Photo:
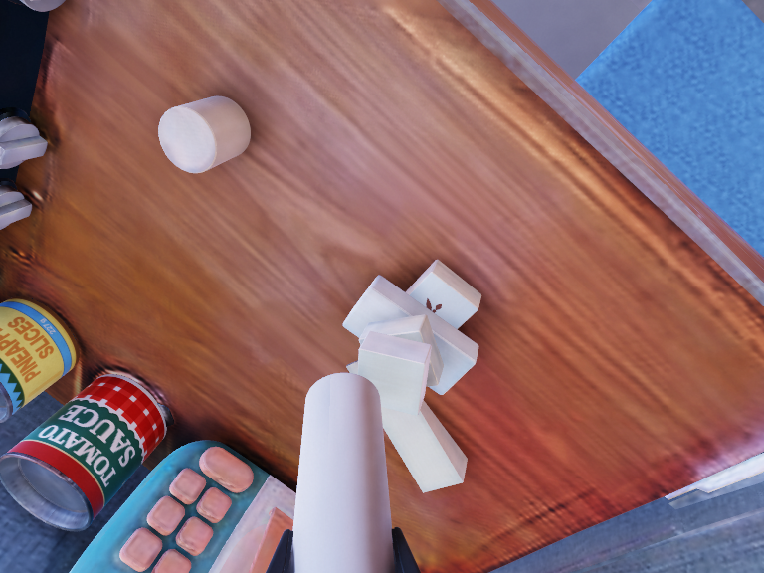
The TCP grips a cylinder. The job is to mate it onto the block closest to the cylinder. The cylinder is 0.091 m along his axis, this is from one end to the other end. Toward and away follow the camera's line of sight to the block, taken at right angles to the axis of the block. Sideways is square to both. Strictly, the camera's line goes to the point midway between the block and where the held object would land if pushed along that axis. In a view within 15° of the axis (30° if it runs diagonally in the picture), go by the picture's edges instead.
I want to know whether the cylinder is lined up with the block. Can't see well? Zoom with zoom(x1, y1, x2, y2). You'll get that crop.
zoom(140, 193, 520, 573)
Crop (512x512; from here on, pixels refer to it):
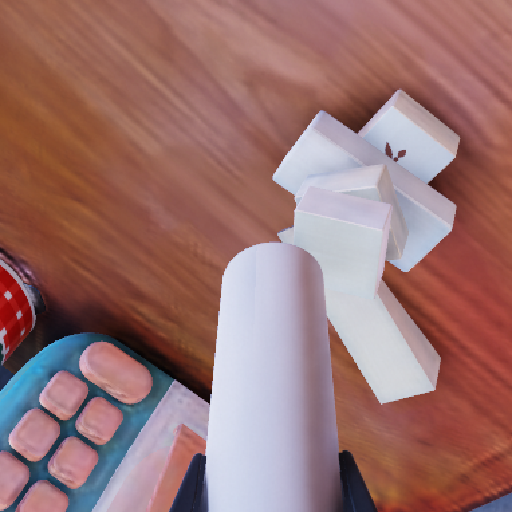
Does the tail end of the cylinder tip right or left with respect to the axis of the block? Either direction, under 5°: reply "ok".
right
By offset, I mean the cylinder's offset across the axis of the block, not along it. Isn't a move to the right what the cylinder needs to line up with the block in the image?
Yes
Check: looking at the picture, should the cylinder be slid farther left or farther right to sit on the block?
Farther right
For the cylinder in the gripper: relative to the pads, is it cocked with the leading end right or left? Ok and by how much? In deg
left, 1°
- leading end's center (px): (273,280)
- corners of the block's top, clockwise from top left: (293,209), (384,230), (374,301), (290,280)
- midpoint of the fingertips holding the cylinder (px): (277,475)
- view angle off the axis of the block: 42°
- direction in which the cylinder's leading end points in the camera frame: [-0.08, -0.49, 0.87]
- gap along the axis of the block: 19.5 mm
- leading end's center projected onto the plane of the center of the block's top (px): (294,240)
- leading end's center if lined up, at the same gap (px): (317,297)
